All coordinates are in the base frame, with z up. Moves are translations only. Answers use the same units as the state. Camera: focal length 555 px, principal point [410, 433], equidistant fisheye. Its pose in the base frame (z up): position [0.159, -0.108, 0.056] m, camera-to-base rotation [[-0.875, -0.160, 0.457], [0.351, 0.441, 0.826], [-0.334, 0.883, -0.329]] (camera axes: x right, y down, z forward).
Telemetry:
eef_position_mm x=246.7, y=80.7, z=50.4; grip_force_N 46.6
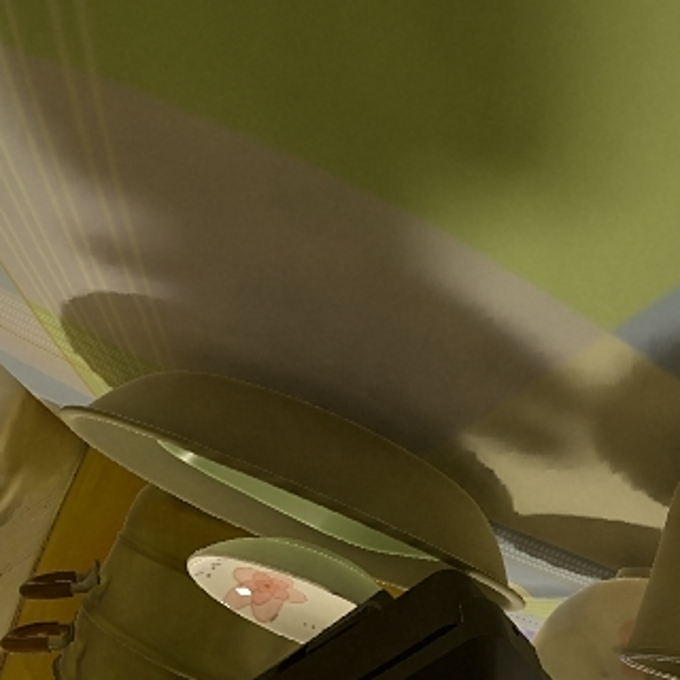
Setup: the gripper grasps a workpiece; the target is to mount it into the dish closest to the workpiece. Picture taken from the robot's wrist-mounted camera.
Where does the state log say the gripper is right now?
x=246.7, y=80.7, z=50.4
